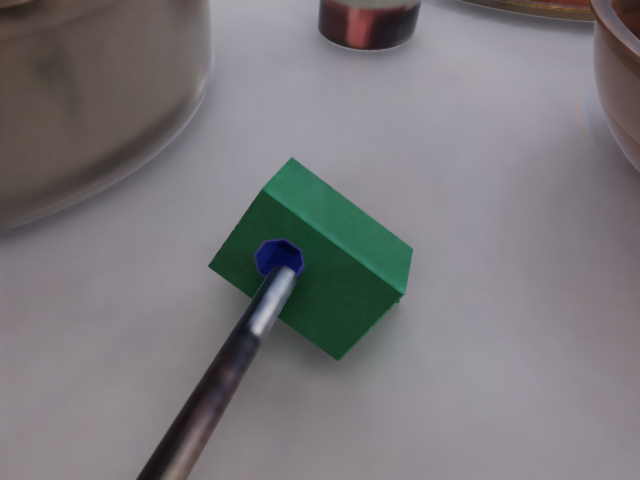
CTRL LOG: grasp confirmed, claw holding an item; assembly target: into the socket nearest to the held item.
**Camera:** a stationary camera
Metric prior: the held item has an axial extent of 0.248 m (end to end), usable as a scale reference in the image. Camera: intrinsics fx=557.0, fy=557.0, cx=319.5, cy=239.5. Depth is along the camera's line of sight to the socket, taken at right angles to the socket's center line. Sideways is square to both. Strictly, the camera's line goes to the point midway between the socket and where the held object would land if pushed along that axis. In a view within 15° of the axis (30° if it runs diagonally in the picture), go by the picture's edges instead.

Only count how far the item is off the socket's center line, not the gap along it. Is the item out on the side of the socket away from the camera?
Yes

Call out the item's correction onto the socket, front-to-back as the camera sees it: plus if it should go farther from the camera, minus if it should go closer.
-2.8 mm

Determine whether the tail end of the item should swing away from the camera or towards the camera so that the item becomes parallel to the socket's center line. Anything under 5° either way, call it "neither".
neither

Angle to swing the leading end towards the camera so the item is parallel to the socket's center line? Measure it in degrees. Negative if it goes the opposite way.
-1.2

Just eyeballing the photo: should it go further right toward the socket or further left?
It should go further left.

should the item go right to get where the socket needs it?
no

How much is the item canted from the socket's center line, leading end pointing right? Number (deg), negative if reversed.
0.2

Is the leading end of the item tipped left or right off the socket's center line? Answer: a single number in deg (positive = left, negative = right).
-0.2
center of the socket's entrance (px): (279, 261)
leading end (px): (283, 277)
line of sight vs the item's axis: 34.4°
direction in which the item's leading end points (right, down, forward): [0.24, -0.43, 0.87]
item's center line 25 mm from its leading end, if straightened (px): (252, 329)
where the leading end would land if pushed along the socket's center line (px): (284, 275)
